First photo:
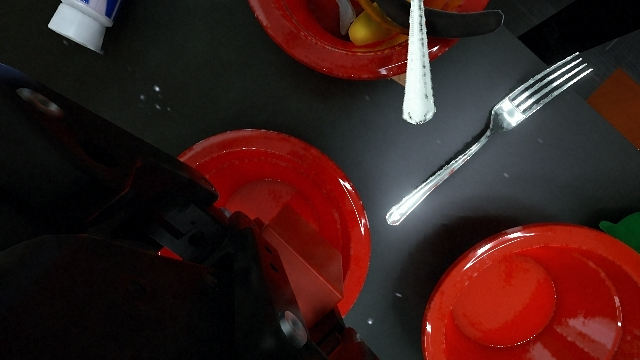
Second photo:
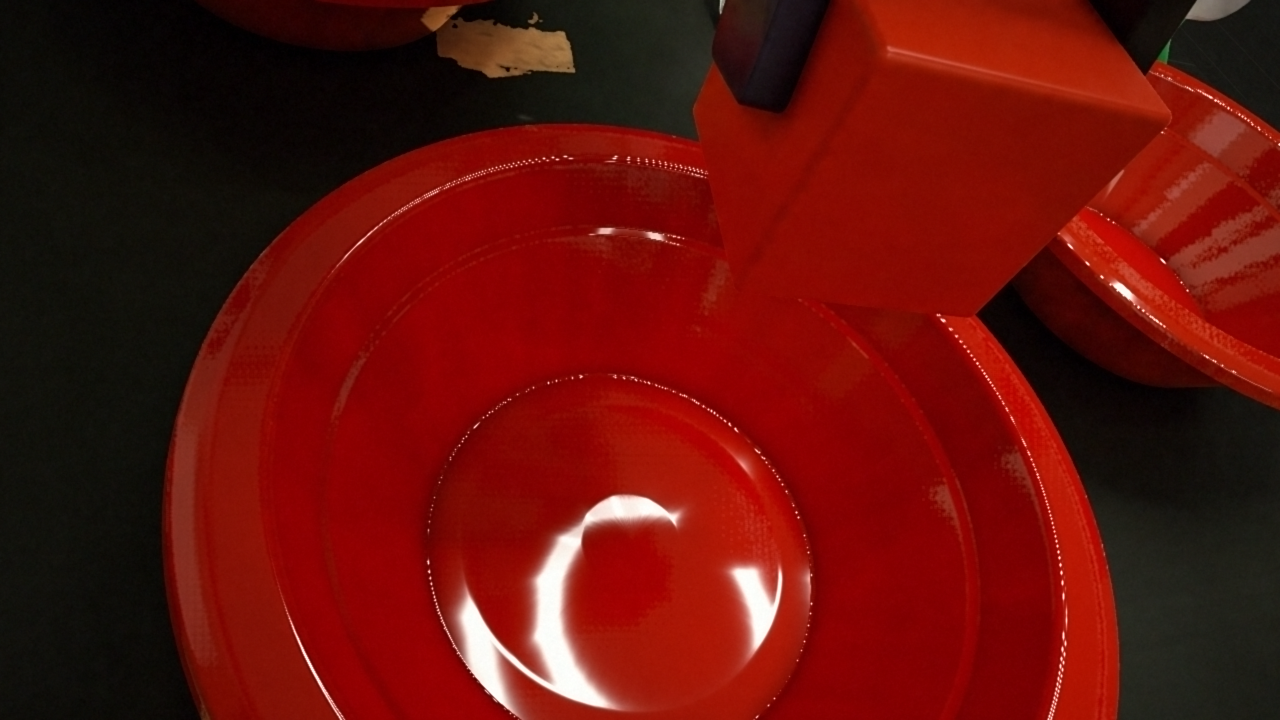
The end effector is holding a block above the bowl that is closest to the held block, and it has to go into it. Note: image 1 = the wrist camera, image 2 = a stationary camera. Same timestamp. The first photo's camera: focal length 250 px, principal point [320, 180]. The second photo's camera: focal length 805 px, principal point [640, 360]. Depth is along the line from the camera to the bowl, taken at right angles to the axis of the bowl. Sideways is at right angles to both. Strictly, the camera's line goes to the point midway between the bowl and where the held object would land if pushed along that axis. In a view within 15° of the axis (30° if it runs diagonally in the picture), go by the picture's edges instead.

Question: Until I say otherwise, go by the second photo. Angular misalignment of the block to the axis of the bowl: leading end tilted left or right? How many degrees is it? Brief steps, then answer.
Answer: Leading end at [825, 212]
30 mm back along its center line: [917, 76]
If it were straight, that would be at [917, 76]
The difference has a component of 0.0 px left
At about 6.47 px/mm, that's 0.0 / 6.47 = 0.0 mm
Its rear end leans asin(0.0 / 30) = 0° that way
So: 0 deg

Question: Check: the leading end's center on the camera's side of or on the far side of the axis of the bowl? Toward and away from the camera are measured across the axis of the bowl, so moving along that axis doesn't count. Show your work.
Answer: The second photo: leading end at [825, 212], bowl at [706, 437]
The first photo: leading end at [289, 253], bowl at [252, 248]
Let g be the gap along the axis, d the offset away from the second photo's camera, and s the offset to the right in the second photo
s ≈ -5.9 mm
In the second photo it looks 46.3 mm out along the axis: 0.61 g + 0.79 d + 0.03 s = 46.3
In the first photo it looks -11.2 mm out along the axis: 0.47 g - 0.64 d + 0.6 s = -11.2
Solving: g = 31.1 mm, d = 34.8 mm
So: Far side

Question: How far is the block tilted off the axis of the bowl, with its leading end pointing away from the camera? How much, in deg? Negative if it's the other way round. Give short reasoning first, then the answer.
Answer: If it were straight, the block would be seen about 55° from end-on
It's seen about 55° from end-on
Its rear end leans 55 - 55 = 0°
So: 0

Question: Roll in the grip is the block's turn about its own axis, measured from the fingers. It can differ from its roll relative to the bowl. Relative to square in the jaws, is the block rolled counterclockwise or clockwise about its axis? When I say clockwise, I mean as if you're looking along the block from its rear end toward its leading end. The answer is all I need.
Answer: Counterclockwise

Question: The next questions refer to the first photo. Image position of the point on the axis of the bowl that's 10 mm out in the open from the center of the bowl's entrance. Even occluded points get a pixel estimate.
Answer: [248, 253]

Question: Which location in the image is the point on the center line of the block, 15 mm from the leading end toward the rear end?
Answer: [284, 264]

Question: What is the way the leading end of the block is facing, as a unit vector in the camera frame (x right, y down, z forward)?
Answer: [0.06, -0.12, 0.99]

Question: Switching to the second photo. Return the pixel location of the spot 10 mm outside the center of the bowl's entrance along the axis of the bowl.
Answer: [727, 410]

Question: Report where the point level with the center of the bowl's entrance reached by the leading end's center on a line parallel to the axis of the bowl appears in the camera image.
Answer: [756, 314]

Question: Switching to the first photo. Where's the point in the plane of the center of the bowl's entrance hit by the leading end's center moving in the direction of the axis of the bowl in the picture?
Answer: [297, 235]

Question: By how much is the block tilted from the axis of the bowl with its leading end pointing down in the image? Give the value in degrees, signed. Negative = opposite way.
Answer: 0
